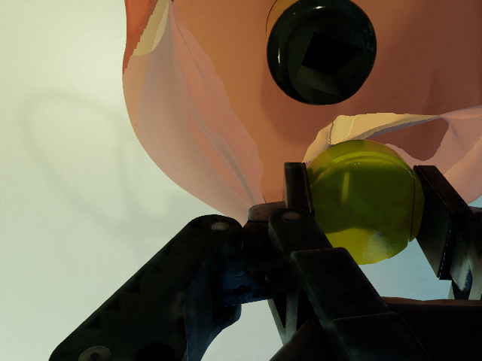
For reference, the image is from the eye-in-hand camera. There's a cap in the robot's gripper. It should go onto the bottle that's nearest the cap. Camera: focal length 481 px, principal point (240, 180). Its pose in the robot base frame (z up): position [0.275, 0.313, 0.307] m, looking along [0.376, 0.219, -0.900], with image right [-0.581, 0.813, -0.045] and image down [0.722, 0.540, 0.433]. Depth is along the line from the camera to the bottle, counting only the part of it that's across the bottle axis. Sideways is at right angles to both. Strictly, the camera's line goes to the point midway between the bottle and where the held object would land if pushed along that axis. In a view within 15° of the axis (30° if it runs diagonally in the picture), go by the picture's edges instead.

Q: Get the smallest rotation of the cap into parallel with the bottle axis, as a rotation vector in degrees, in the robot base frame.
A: [0, 1, 0]
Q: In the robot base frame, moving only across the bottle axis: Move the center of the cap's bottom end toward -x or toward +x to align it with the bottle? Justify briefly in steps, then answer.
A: Move to the right ≈ 9.7 mm, along [-0.88, 0.47, 0.00]
Move further from the camera ≈ -34.3 mm, along [0.47, 0.88, 0.00]
x: 9.7 × -0.88 + -34.3 × 0.47 = -24.7 mm
So: -x
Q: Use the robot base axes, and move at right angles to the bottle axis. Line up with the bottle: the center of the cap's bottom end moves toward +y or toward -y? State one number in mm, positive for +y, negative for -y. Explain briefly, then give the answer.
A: Move to the right ≈ 9.7 mm, along [-0.88, 0.47, 0.00]
Move further from the camera ≈ -34.3 mm, along [0.47, 0.88, 0.00]
y: 9.7 × 0.47 + -34.3 × 0.88 = -25.6 mm
So: -25.6
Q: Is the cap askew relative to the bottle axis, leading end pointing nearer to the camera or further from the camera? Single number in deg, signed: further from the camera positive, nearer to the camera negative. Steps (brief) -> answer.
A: If it were straight, the cap would be seen about 29° from end-on
It's seen about 28° from end-on
Its tail end leans 29 - 28 = 1° nearer to the camera, so its leading end points further from the camera
So: 1
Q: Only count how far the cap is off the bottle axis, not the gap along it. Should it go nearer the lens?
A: Yes
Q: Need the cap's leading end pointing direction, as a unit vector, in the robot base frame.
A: [0.02, 0.00, -1.00]
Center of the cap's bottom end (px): (354, 192)
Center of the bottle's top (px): (328, 65)
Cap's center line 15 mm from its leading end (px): (363, 213)
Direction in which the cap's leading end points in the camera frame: [0.03, -0.42, 0.91]
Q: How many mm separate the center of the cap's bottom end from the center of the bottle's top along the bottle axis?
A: Unclear when looking along the axis: probably 29 to 50 mm. A look from the side would help.
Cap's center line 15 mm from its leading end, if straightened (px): (362, 213)
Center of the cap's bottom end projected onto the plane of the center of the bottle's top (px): (337, 146)
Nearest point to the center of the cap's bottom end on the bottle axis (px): (345, 95)
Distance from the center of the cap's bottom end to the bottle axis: 35.6 mm
